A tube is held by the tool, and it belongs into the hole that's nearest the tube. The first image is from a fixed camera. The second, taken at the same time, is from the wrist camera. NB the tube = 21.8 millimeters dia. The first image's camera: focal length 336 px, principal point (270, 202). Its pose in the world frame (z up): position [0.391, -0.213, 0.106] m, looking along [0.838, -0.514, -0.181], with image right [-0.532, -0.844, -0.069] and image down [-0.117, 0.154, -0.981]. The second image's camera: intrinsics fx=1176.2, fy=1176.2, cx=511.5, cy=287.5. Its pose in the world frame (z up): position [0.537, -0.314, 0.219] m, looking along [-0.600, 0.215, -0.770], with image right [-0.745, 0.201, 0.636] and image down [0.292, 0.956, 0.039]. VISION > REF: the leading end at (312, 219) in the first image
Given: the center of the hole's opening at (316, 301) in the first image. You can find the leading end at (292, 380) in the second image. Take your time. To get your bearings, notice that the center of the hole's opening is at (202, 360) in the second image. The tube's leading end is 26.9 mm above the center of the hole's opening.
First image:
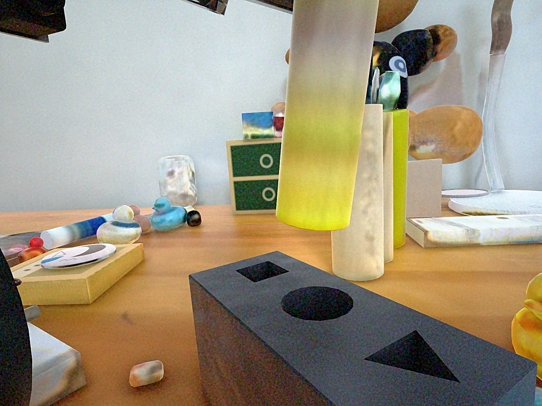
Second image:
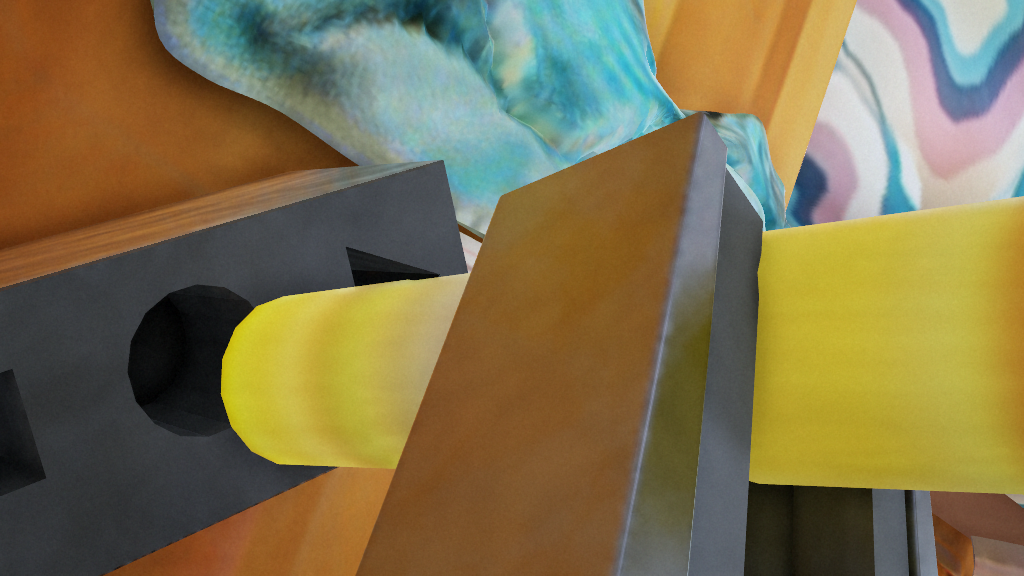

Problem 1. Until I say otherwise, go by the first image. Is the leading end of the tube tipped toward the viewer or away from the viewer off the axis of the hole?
away

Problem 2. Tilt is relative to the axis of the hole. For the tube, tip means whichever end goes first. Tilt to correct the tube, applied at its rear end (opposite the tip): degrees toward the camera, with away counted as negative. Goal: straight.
-3°

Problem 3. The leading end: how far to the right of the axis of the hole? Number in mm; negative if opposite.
-0.1

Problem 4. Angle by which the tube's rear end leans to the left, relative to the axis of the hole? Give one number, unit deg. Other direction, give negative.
-9

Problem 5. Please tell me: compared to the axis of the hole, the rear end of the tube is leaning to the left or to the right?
right

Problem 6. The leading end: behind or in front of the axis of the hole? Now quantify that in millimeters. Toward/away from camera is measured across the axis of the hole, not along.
0.3 mm in front

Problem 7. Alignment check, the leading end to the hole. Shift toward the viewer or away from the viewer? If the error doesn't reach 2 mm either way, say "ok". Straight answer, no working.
ok
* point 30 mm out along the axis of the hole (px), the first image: (312, 209)
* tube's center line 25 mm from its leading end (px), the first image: (321, 135)
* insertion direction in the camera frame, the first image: [0.07, 0.98, 0.18]
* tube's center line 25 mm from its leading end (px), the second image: (415, 374)
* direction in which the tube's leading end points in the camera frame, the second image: [-0.71, 0.08, 0.70]
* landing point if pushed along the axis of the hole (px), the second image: (204, 362)
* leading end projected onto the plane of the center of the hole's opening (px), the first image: (316, 302)

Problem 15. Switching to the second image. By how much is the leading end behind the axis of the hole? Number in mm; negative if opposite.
0.3

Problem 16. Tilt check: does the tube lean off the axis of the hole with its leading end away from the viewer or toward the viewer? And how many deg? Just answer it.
4° toward
